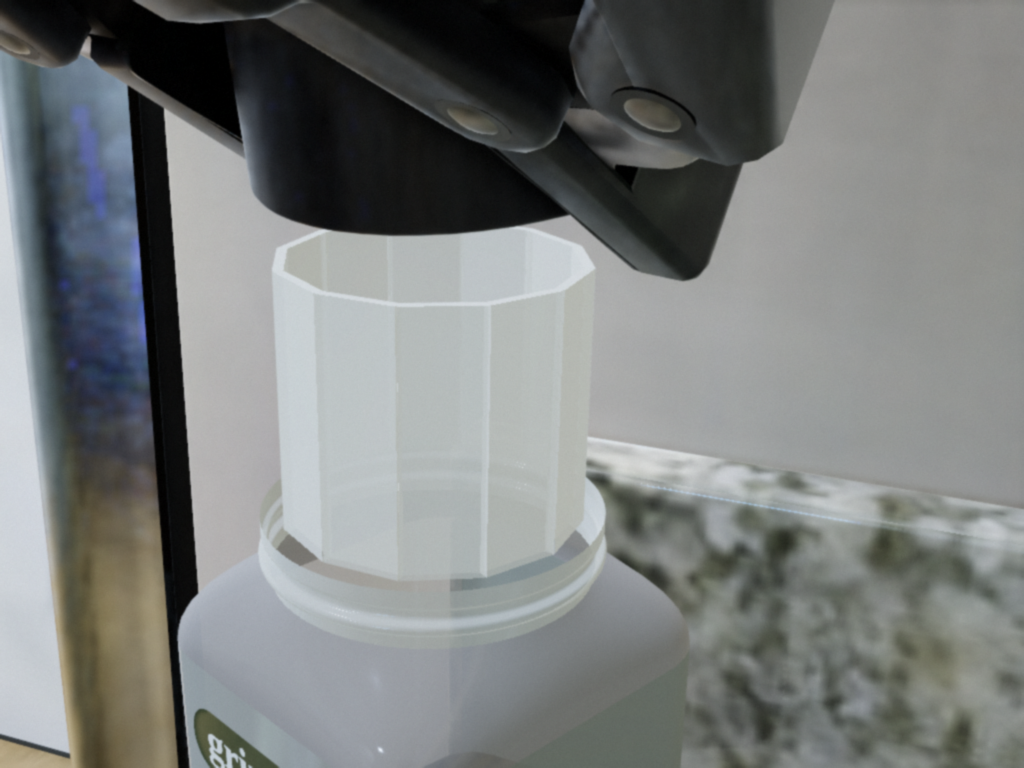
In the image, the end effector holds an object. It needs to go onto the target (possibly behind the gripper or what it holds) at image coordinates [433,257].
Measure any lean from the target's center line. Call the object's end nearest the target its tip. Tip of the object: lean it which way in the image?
Left
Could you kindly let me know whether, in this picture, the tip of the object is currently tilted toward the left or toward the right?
The tip is tilted toward the right.
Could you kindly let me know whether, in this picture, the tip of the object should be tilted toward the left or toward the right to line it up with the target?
The tip should be tilted toward the left.
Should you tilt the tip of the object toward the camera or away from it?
toward
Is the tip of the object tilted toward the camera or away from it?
away
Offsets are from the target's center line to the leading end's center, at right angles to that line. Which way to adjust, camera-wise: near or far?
Far.
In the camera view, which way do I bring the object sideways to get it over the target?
To the left
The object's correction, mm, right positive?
-3.5 mm
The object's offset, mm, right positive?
3.5 mm
